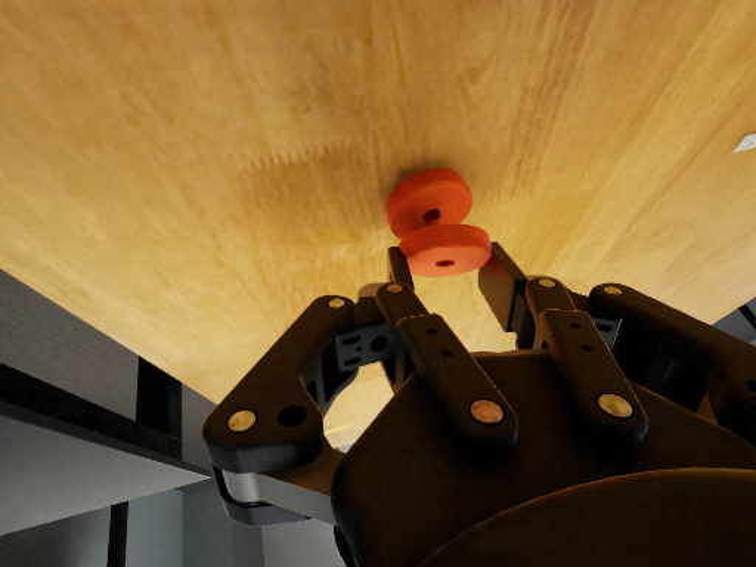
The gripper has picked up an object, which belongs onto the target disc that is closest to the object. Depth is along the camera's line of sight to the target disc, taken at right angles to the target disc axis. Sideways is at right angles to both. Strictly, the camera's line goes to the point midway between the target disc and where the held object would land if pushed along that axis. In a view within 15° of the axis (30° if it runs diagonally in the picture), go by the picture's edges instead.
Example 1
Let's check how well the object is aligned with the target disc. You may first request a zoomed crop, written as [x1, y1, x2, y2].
[330, 140, 520, 330]
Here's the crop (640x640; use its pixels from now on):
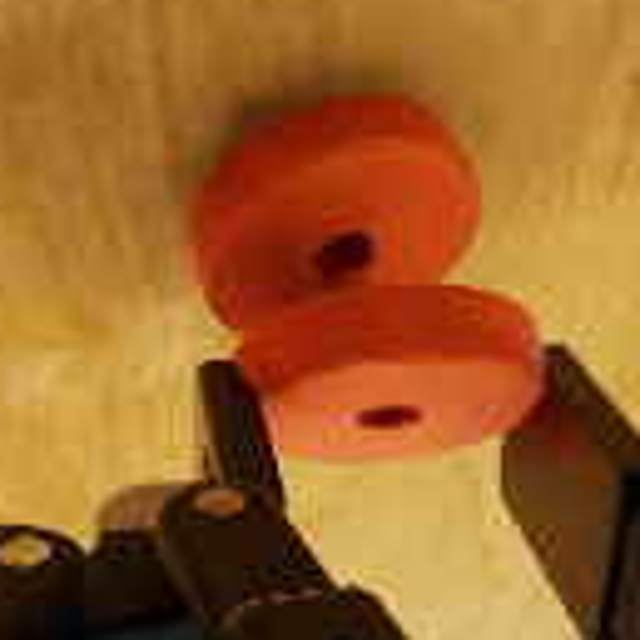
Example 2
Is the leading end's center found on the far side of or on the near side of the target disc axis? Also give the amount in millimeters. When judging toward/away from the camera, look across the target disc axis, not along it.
Far side, 1.9 mm
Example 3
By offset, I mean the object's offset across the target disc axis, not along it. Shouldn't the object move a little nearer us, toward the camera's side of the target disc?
Yes
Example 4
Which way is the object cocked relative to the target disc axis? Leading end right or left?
Right
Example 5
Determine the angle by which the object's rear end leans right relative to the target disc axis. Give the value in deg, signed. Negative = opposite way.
-16
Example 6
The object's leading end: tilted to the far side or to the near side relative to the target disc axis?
Near side
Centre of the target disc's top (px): (345,255)
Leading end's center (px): (381,345)
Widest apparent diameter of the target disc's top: 300 px
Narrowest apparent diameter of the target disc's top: 177 px
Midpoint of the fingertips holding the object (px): (374,417)
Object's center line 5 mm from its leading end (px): (385,383)
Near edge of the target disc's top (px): (307,165)
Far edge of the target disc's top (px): (377,330)
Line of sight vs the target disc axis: 54°
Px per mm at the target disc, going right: 8.0
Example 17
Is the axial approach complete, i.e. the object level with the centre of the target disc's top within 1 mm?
No
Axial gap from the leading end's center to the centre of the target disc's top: 13.2 mm
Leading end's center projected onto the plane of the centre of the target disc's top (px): (347,264)
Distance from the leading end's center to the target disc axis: 1.9 mm
